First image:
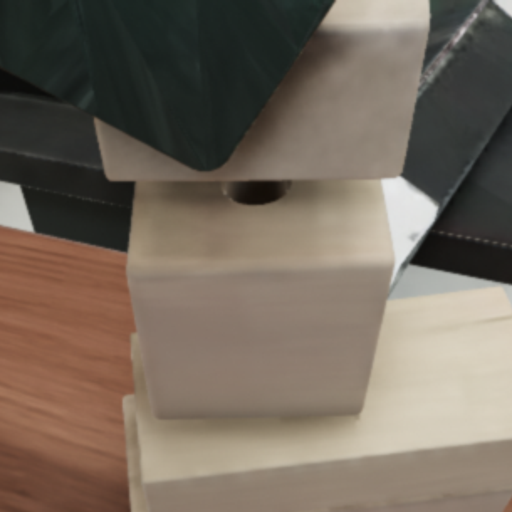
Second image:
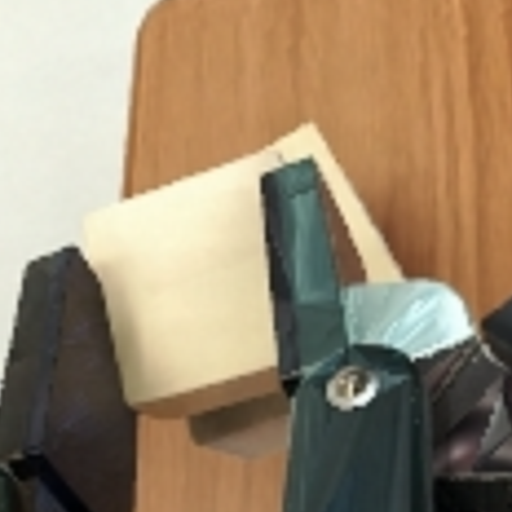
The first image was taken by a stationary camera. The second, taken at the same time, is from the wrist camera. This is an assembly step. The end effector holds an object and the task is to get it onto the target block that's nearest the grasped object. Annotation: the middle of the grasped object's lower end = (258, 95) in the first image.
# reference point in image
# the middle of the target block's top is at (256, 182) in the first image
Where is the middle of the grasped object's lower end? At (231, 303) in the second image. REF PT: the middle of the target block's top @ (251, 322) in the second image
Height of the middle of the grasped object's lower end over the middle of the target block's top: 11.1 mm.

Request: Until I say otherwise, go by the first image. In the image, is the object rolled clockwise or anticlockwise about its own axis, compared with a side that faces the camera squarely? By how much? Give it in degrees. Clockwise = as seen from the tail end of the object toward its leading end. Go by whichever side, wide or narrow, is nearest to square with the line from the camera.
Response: Clockwise, 3°
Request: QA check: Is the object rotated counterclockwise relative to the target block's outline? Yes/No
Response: No
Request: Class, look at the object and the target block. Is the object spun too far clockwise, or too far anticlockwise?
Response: clockwise
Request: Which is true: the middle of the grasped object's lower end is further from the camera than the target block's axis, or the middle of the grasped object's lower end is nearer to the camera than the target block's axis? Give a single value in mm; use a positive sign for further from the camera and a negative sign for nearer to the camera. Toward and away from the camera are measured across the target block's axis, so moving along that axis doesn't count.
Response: -0.5
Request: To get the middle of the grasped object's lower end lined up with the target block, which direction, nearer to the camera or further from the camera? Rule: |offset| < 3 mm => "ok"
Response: ok
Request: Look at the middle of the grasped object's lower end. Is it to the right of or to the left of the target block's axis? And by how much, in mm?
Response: Right, 0.2 mm
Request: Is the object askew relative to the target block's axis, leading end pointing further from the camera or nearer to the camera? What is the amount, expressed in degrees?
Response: 0°
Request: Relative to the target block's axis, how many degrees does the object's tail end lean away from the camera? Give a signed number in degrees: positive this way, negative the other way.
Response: 0
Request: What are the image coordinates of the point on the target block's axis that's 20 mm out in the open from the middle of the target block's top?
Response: (257, 4)
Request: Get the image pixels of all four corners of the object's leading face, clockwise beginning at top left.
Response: (144, 26), (391, 18), (403, 183), (105, 184)
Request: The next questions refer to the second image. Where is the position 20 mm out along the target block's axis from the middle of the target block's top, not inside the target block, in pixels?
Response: (207, 290)
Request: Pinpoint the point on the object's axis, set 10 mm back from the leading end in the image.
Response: (208, 285)
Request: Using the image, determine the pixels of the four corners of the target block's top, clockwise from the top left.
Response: (141, 270), (307, 199), (373, 378), (191, 447)
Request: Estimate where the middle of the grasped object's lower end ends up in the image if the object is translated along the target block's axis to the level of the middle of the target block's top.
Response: (253, 320)
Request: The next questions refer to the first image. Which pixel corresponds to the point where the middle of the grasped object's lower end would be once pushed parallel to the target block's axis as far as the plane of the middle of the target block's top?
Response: (257, 184)
